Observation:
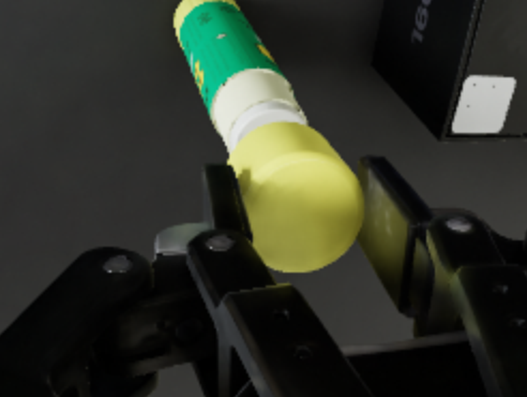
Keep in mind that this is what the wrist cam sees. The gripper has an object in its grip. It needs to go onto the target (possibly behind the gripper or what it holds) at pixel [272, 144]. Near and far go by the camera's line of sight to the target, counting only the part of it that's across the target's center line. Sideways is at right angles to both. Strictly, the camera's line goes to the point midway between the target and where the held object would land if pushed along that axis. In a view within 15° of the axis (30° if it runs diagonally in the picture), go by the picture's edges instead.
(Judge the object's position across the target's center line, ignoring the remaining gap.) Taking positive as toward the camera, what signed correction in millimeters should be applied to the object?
-10.9 mm

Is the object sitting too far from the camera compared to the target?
No

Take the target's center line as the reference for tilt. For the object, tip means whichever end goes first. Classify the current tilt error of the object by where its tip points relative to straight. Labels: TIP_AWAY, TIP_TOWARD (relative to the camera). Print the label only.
TIP_AWAY

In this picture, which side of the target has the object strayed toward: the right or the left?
It has strayed toward the left.

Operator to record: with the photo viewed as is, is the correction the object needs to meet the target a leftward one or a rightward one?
Rightward
